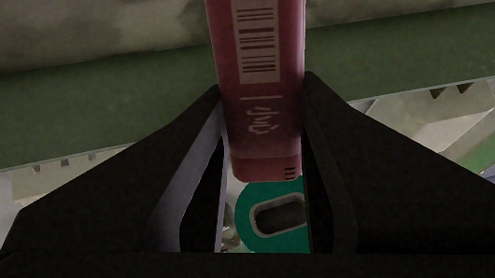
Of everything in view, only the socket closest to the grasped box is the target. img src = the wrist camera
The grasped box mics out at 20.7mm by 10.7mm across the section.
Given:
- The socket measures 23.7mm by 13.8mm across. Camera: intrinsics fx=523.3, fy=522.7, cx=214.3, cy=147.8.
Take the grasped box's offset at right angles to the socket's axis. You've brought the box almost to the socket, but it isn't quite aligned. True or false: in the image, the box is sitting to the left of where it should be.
True

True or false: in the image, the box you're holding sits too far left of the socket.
True

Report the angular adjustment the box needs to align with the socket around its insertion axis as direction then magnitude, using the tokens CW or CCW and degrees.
CCW 16

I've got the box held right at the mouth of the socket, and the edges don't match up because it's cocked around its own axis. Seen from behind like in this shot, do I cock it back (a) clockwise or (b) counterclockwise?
b

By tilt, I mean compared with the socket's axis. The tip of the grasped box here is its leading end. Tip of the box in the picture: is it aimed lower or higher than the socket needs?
lower

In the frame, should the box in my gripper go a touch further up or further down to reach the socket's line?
up

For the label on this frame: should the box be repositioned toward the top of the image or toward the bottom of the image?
Top
